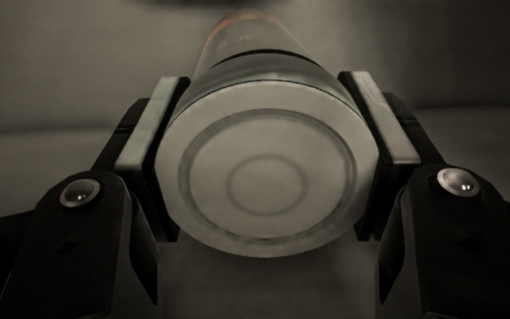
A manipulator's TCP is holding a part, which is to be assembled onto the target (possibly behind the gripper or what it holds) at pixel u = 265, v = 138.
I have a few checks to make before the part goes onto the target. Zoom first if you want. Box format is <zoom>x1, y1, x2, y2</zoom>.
<zoom>100, 0, 410, 310</zoom>
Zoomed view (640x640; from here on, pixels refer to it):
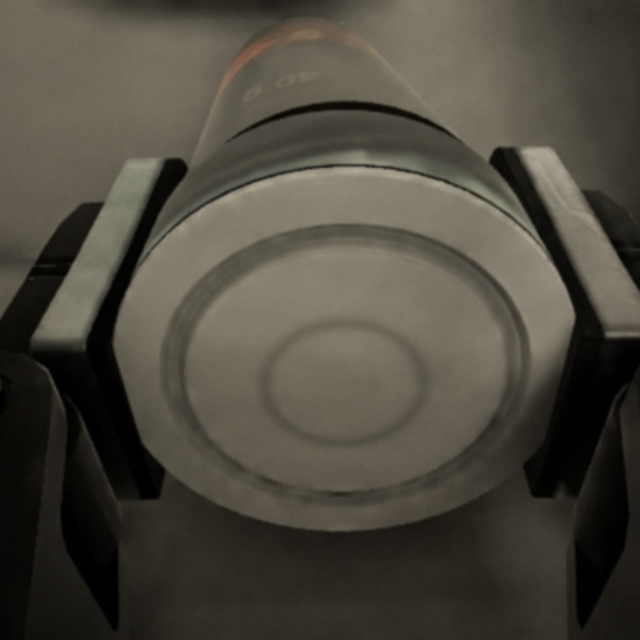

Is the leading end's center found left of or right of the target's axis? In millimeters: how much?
0.5 mm left

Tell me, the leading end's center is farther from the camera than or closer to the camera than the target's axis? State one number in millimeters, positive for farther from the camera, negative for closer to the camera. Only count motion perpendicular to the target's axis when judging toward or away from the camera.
-1.1

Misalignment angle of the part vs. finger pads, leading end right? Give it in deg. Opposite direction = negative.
-1

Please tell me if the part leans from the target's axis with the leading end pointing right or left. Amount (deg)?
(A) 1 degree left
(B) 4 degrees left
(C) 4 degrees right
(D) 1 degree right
C

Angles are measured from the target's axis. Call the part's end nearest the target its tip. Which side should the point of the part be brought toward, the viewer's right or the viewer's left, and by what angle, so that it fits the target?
The viewer's left, 4°

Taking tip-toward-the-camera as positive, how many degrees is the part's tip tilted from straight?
5 degrees

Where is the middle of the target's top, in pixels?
[341, 285]

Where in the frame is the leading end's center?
[340, 305]

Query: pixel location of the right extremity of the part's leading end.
[539, 277]

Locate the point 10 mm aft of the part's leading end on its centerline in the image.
[343, 367]

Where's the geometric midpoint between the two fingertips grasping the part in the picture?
[338, 212]

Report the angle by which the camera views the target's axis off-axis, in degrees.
27

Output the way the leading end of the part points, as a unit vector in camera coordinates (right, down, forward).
[0.00, -0.59, 0.80]

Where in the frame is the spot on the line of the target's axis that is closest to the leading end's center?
[346, 314]

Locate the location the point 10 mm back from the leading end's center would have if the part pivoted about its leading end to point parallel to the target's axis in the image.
[349, 358]

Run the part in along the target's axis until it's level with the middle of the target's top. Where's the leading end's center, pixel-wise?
[335, 277]
